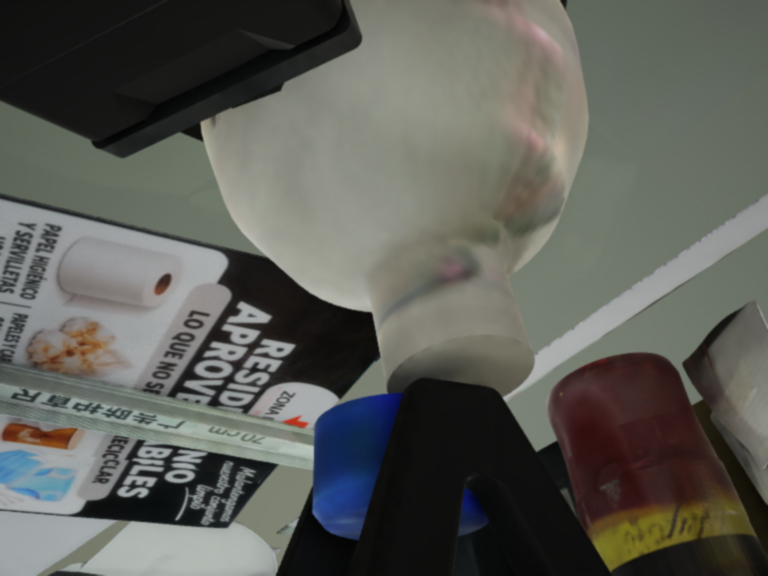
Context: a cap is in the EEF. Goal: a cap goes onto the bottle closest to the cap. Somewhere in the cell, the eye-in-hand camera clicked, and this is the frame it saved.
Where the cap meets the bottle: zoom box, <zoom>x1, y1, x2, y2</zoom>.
<zoom>150, 100, 620, 570</zoom>
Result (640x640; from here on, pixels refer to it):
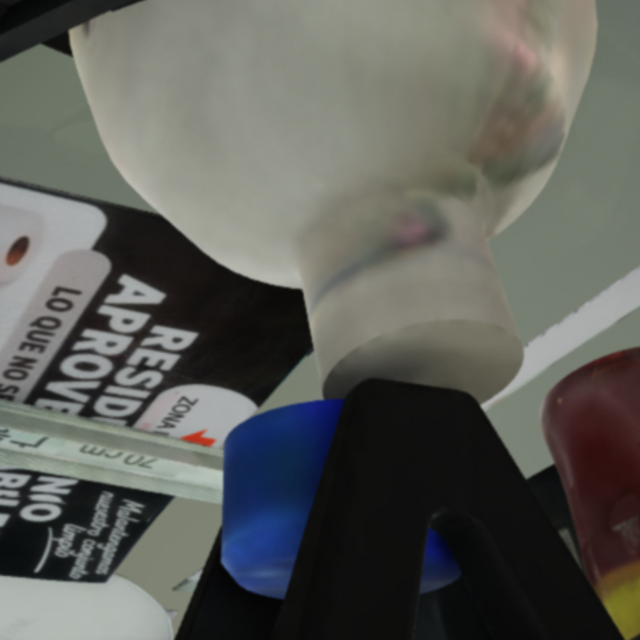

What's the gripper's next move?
Swing the cap's tail end 9° to the right and 5° toward the viewer, pivoting on its leading end. Move the cap 11 mm to the right and 4 mm toward the viewer. Then guide it straight on.

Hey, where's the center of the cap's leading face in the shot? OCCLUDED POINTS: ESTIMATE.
(343, 446)

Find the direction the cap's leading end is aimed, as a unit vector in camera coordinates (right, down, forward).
[-0.03, -0.85, 0.52]

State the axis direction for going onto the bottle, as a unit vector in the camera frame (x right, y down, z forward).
[-0.16, -0.79, 0.60]

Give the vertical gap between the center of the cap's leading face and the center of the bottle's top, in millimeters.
4 mm

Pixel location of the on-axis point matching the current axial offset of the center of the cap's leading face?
(432, 411)

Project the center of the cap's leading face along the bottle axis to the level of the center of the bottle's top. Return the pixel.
(336, 412)
